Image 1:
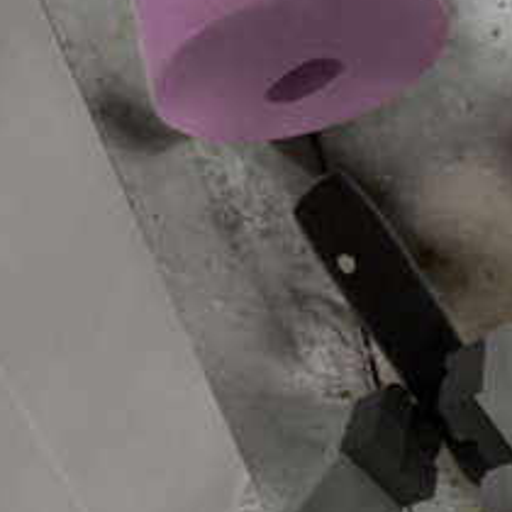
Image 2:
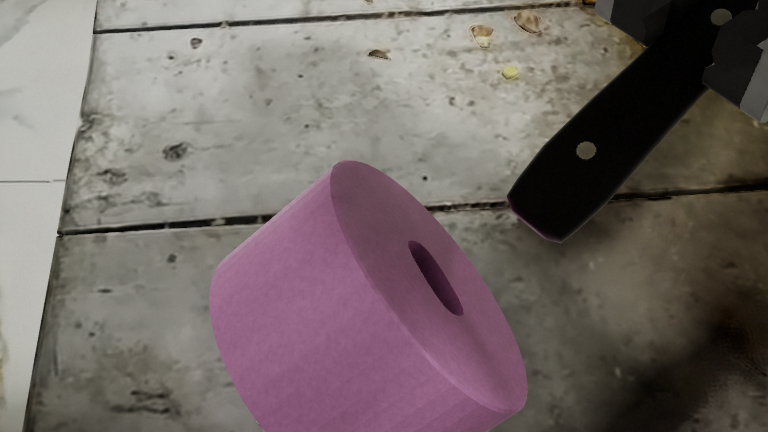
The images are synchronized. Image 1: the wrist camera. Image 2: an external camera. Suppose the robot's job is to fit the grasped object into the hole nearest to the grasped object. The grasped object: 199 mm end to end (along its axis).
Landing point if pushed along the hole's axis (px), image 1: (287, 86)
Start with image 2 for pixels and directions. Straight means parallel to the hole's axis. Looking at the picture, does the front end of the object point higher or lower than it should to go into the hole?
lower
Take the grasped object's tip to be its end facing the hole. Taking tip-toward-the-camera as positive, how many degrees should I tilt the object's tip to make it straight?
-16 degrees
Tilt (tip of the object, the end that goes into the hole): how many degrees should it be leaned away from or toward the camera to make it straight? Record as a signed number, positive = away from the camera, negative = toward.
16°
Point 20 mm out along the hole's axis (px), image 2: (503, 227)
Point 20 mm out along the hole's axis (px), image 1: (324, 159)
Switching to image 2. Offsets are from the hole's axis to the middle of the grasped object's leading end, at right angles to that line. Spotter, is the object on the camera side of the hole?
Yes
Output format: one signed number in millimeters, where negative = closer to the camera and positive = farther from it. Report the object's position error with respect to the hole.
-3.3
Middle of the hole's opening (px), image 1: (303, 81)
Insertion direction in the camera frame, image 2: [-0.75, 0.59, 0.31]
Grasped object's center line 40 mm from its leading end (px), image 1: (412, 337)
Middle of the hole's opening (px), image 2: (435, 277)
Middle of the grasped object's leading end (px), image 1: (313, 184)
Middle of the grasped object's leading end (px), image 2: (525, 223)
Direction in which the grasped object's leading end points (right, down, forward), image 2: [-0.71, 0.70, 0.03]
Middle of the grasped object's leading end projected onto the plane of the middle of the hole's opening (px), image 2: (437, 287)
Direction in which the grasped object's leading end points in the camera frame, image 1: [-0.53, -0.83, 0.19]
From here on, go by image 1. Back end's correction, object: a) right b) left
b
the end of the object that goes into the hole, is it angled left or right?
left
